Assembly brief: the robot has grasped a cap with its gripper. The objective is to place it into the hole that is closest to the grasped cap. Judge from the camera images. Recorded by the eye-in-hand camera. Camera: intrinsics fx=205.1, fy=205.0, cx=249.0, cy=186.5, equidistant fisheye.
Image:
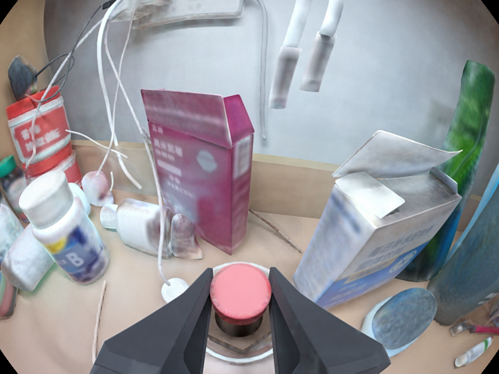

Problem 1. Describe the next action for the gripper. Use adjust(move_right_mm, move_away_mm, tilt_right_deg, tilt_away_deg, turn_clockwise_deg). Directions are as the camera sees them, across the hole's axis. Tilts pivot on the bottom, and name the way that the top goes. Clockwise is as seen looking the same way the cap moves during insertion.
adjust(0.0, 1.6, 0, 6, 0)
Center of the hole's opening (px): [238, 314]
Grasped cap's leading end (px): [240, 298]
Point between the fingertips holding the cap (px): [240, 276]
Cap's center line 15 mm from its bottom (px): [240, 290]
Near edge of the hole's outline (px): [237, 337]
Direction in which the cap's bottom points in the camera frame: [-0.06, 0.73, 0.68]
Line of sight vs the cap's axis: 16.2°
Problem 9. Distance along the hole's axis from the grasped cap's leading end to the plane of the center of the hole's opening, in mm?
Hard to tell from this far: about 26 to 43 mm. A closer look would settle it.
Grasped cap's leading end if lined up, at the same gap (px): [240, 296]
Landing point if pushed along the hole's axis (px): [238, 316]
